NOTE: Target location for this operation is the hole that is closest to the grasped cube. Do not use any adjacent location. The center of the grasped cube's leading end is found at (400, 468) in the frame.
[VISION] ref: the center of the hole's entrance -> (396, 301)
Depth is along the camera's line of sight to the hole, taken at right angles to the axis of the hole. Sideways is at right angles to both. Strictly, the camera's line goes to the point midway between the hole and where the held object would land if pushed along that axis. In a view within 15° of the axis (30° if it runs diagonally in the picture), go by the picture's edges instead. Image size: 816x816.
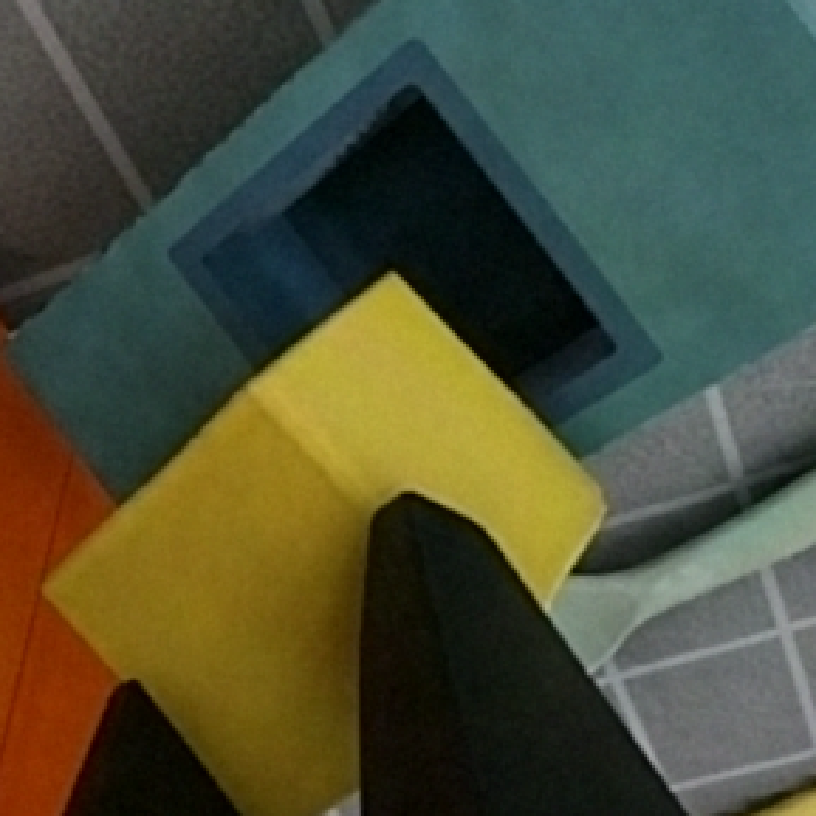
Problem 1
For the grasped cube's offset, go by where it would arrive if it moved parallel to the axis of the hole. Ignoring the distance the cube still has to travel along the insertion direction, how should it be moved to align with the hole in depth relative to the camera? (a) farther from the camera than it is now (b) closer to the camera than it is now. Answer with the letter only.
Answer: b
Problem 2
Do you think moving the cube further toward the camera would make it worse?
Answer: No
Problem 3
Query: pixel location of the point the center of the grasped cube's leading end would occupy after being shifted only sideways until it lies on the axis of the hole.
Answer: (381, 315)
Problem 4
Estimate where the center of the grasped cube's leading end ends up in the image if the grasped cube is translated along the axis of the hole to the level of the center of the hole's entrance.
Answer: (414, 450)
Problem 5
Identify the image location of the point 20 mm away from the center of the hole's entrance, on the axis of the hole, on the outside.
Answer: (319, 368)
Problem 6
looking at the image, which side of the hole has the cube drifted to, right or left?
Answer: right
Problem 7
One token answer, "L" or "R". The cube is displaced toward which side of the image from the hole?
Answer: R
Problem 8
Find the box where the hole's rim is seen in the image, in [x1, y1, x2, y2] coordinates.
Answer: [199, 76, 621, 498]
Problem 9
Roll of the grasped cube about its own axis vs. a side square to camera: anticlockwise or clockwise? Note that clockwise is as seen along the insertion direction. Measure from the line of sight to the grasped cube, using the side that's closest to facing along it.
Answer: clockwise
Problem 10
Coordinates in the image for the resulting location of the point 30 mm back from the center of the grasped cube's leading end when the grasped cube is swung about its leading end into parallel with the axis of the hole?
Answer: (277, 613)
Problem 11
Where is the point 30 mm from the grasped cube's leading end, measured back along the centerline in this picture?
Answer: (283, 615)
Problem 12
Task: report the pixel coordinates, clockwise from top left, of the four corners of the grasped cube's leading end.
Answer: (210, 440), (394, 263), (614, 499), (404, 650)
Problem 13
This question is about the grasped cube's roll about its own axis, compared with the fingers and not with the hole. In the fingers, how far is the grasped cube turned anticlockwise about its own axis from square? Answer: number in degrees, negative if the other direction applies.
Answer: +4
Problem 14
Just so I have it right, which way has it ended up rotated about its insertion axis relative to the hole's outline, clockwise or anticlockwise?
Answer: Anticlockwise
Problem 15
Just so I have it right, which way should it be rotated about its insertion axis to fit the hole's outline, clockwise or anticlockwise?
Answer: Clockwise
